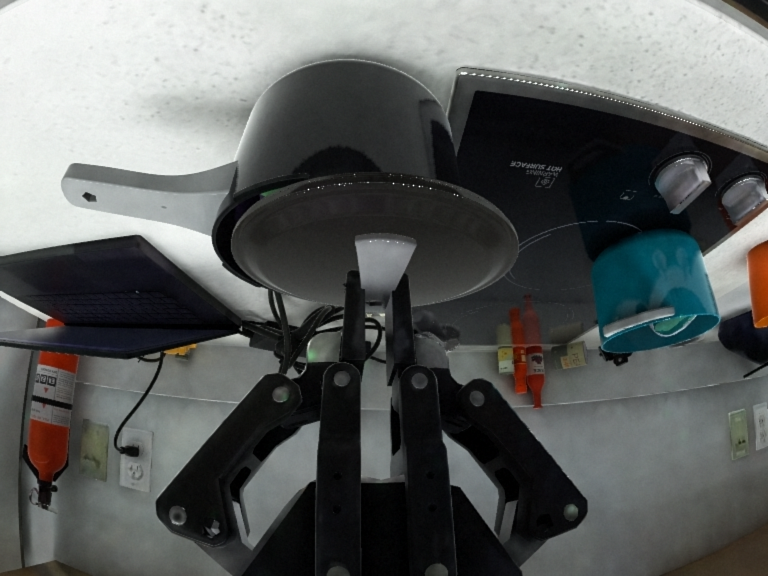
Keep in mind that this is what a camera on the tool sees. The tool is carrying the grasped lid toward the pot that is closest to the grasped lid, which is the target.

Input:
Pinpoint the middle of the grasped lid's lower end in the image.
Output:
x=374, y=254

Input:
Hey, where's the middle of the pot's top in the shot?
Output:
x=339, y=259

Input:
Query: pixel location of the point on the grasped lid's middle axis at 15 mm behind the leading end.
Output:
x=374, y=289

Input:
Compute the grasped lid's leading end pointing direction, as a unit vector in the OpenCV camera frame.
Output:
[0.00, -0.94, 0.35]

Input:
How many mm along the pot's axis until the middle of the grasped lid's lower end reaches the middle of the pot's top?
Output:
4.7 mm

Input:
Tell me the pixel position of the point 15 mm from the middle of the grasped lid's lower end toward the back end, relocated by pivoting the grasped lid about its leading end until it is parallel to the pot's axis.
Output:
x=374, y=289

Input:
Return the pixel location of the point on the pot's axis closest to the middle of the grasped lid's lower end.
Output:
x=339, y=269

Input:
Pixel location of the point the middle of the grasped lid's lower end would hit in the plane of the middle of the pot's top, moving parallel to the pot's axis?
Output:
x=375, y=244

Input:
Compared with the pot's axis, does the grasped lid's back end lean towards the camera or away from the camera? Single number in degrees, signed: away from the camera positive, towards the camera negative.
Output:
2

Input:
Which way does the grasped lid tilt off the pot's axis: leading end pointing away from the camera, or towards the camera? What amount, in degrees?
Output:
2° towards

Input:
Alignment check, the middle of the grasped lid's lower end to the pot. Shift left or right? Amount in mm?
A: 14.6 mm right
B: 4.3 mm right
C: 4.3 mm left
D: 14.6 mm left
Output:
D

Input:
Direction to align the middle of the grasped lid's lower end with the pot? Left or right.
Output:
Left

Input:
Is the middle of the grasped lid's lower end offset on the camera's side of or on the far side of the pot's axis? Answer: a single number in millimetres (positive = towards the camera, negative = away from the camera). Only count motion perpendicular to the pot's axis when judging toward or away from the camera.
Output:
15.3

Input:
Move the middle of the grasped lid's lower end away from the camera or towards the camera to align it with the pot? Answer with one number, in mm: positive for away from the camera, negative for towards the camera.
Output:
15.3
